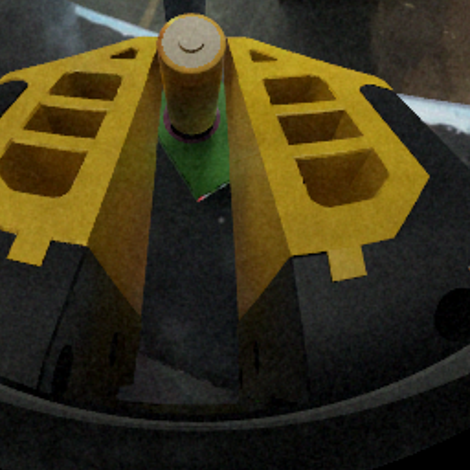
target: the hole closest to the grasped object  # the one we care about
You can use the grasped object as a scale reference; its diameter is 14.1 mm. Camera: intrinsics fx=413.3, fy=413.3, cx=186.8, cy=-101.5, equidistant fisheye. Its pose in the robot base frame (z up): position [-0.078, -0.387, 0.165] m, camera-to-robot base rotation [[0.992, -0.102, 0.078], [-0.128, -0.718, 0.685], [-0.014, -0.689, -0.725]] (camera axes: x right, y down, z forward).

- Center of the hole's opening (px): [191, 116]
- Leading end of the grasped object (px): [192, 113]
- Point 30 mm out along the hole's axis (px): [191, 89]
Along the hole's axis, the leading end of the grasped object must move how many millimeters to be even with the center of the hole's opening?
Unclear from nearly end-on: probably 0 to 9 mm. A side view would settle it.
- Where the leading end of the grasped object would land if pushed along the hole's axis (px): [192, 116]
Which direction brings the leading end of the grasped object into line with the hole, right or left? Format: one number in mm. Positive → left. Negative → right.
0.2
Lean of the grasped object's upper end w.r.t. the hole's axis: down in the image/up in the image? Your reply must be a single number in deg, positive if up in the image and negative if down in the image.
3.7
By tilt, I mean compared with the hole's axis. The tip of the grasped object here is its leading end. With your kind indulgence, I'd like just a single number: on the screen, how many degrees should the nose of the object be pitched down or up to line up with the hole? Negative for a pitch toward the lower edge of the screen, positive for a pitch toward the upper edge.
+3.7°
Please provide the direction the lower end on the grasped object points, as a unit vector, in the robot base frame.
[-0.01, -0.06, -1.00]
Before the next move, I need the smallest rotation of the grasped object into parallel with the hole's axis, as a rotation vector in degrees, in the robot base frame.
[4, 0, 0]
